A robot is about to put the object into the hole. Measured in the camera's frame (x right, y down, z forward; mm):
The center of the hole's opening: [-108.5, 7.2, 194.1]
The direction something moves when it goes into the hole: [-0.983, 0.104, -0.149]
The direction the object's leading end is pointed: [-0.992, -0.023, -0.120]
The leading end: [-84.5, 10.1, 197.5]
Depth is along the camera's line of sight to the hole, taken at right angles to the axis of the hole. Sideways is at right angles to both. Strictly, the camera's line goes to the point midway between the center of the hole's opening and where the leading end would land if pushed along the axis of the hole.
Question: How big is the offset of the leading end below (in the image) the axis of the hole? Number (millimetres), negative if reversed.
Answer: 5.5

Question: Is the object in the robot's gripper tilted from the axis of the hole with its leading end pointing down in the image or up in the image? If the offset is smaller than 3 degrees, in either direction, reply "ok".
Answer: up

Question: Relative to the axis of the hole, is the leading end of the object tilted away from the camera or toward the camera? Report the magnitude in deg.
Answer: away, 2 degrees

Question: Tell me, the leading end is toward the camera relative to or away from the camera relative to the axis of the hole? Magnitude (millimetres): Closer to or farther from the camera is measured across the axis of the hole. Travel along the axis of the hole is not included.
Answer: toward, 0.2 mm
